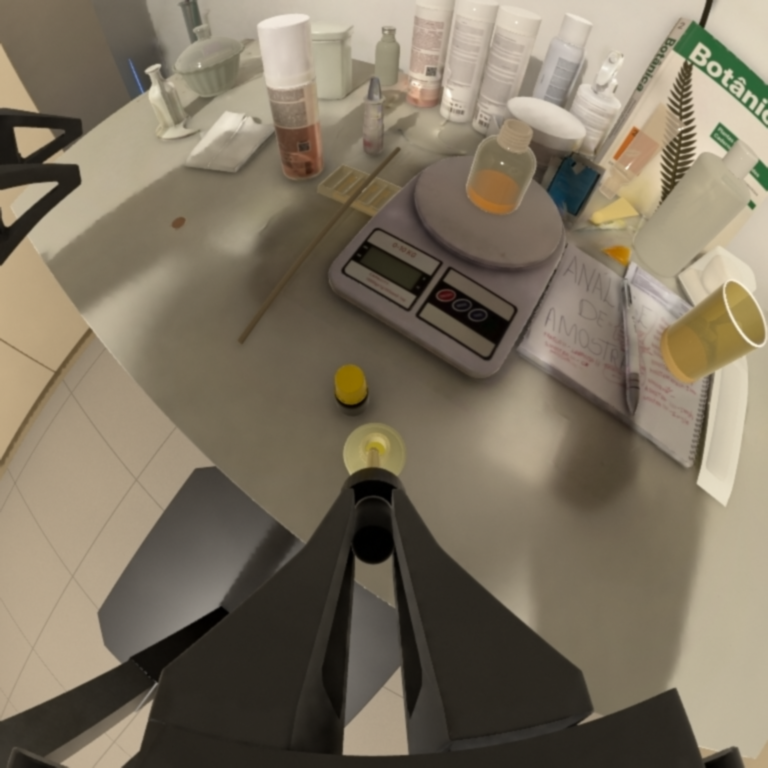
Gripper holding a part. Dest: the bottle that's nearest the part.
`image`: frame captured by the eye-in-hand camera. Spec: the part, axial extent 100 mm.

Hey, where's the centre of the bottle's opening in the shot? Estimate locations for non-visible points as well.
[375, 446]

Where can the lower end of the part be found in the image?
[373, 451]

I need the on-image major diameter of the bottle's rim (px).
20 px

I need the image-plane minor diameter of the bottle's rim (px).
20 px

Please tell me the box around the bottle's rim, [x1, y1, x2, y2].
[365, 436, 385, 456]

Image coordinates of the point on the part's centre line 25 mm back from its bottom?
[373, 466]

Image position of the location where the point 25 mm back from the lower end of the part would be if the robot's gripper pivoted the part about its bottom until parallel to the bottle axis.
[374, 442]

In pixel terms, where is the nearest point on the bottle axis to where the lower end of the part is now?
[376, 440]

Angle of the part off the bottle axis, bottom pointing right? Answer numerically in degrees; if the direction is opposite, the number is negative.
1

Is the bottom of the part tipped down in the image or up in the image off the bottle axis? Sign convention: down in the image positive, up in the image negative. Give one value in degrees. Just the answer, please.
-24

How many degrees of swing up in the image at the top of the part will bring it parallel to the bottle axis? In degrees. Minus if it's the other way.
24

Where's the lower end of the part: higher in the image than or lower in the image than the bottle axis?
lower

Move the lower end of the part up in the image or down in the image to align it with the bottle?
up

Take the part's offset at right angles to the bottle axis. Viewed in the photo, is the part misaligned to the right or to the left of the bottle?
Left

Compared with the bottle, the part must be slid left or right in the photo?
Right

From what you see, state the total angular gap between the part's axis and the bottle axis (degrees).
24°
